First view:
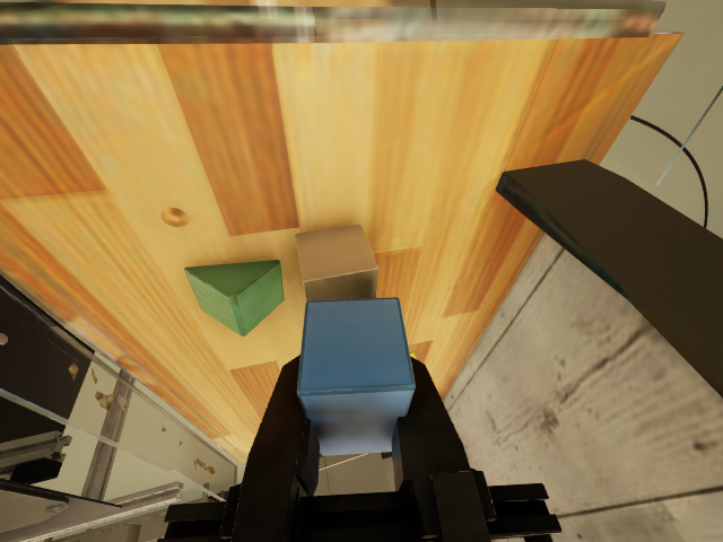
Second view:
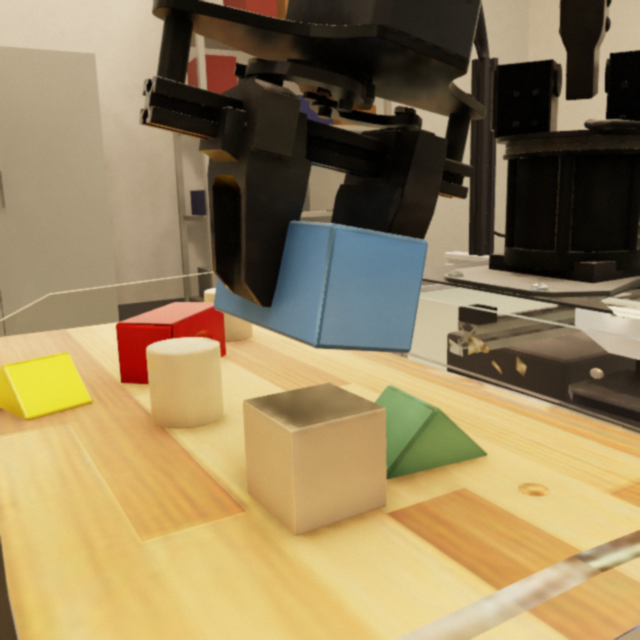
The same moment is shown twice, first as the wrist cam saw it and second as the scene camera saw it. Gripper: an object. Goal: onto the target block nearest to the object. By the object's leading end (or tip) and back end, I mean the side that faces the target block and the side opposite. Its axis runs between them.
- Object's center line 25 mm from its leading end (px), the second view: (315, 239)
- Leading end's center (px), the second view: (302, 329)
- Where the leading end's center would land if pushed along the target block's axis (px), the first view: (343, 305)
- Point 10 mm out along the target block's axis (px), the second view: (310, 368)
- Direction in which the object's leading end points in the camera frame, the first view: [-0.05, -0.72, 0.69]
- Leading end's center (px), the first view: (354, 347)
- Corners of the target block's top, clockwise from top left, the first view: (301, 281), (380, 268), (376, 313), (311, 327)
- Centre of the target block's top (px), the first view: (343, 299)
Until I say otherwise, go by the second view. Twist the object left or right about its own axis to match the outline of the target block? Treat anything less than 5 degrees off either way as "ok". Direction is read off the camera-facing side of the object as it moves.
ok
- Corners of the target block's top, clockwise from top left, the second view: (240, 399), (329, 381), (388, 407), (290, 430)
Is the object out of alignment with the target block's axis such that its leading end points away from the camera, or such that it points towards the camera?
Towards
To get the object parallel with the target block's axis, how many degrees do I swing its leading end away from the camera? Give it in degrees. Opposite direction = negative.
5
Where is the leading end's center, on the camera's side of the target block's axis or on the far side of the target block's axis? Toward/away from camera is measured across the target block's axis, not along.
Far side
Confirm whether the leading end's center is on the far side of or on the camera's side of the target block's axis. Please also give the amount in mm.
Far side, 4 mm
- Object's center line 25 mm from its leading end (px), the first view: (357, 418)
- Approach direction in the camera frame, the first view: [-0.25, -0.71, 0.66]
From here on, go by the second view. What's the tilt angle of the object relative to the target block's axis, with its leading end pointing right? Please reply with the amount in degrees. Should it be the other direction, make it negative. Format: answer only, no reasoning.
-10
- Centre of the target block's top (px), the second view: (312, 403)
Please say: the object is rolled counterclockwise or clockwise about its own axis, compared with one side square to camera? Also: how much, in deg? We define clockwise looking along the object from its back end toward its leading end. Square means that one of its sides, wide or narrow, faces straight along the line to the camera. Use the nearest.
Counterclockwise, 31 degrees
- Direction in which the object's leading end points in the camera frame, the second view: [-0.14, 0.98, 0.10]
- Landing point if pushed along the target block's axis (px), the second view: (304, 399)
